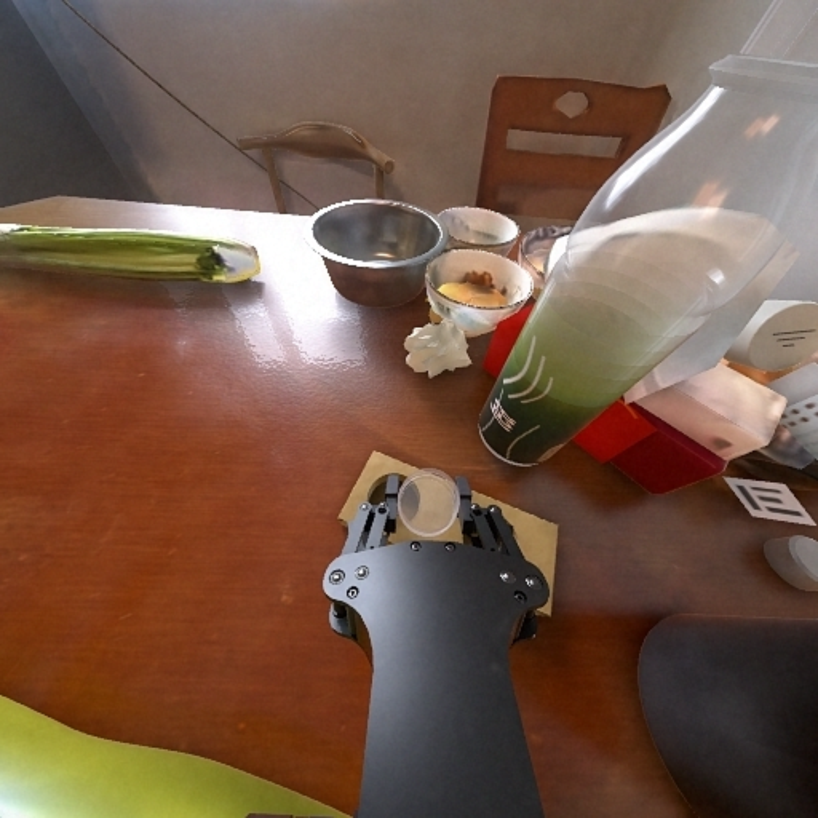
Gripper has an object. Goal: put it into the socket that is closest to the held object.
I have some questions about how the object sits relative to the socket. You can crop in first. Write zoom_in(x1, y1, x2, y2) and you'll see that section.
zoom_in(320, 440, 500, 620)
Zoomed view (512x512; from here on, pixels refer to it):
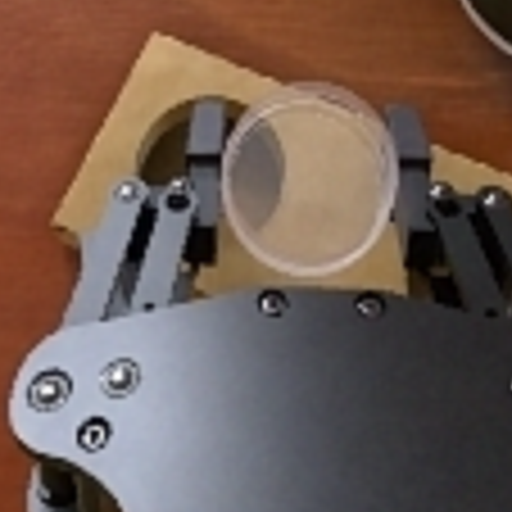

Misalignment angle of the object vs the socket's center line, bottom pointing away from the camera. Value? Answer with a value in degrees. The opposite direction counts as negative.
+4.3

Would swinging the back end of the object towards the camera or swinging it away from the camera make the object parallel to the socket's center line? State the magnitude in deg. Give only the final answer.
Away, 4.3 degrees

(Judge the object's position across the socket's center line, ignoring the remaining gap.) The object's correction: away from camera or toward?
Away from the camera.

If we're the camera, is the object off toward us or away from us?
toward us

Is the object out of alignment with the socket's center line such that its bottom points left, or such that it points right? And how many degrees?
Right, 2.0 degrees

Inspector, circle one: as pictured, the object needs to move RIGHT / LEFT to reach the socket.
Left
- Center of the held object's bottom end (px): (304, 189)
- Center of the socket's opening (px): (210, 168)
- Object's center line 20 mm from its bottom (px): (310, 169)
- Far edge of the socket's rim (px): (228, 97)
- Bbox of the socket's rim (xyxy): [134, 96, 285, 249]
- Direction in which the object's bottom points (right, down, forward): [-0.01, 0.51, 0.86]

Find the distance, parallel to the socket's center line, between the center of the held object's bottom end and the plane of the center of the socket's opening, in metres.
Hard to tell from this far: roughly 0.010 to 0.031 m. A closer look would settle it.
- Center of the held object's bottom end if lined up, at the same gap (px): (211, 144)
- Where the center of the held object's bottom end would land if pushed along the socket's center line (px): (295, 209)
